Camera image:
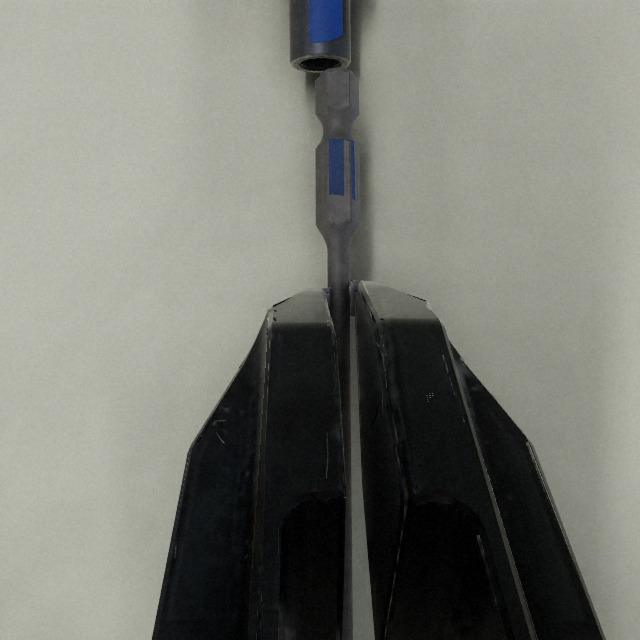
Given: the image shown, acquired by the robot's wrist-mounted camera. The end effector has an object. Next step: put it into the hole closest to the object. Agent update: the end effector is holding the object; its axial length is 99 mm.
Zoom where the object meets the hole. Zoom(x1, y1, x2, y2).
zoom(190, 20, 470, 300)
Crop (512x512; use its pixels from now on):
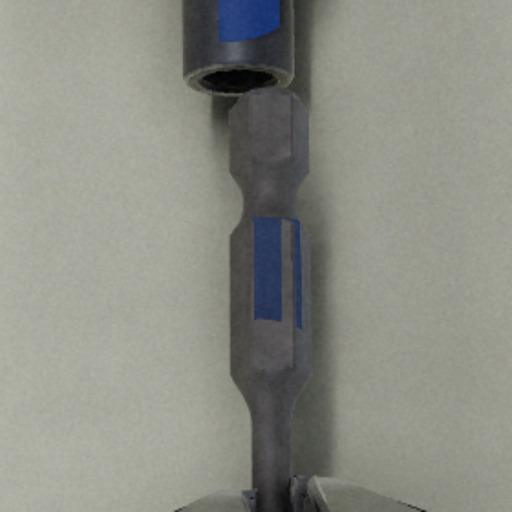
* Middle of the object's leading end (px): (268, 101)
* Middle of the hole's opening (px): (238, 81)
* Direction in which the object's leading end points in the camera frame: [0.00, -0.99, 0.16]
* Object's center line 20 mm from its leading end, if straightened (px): (271, 327)
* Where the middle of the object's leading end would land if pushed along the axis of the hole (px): (268, 64)
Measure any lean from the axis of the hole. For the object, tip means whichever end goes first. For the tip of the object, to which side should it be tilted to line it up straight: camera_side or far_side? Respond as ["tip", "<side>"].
["tip", "camera_side"]
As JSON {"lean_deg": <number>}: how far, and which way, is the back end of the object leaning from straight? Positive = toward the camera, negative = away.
{"lean_deg": 13.4}
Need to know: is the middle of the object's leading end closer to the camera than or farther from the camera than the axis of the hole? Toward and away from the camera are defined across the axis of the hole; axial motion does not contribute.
Closer
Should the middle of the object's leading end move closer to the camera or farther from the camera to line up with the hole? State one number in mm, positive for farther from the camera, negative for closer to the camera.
5.1
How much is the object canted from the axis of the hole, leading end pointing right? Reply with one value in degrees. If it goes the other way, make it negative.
0.3
